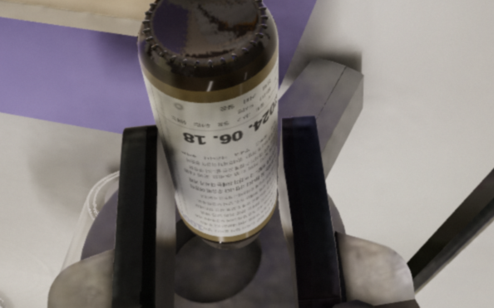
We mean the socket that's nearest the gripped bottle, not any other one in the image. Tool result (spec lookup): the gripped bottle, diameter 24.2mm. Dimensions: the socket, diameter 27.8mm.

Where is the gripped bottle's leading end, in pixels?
(229, 217)
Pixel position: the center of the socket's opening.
(209, 253)
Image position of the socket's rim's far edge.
(195, 211)
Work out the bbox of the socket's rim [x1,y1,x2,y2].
[159, 207, 261, 302]
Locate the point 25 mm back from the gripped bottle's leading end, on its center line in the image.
(222, 165)
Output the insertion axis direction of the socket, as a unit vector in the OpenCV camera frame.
[0.15, 0.58, 0.80]
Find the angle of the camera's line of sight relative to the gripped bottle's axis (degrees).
28
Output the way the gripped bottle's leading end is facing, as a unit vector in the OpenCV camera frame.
[0.05, 0.56, 0.82]
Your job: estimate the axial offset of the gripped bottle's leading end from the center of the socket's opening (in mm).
11
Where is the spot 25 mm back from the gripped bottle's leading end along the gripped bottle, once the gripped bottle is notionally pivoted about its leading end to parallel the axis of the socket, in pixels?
(212, 163)
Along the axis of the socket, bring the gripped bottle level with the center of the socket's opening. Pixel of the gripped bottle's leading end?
(235, 237)
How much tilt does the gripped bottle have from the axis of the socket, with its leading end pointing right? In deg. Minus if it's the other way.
-5
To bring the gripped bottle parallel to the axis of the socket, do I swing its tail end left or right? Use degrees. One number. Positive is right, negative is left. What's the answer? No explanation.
-5
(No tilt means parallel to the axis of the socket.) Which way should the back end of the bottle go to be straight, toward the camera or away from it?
Away from the camera, by 3°.
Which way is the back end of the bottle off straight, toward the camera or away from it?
Toward the camera, by 3°.
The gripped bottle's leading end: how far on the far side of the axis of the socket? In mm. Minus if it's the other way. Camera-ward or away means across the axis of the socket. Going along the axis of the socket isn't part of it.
2
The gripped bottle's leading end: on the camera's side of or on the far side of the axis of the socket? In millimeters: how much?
2 mm to the far side
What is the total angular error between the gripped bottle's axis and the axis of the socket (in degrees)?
6
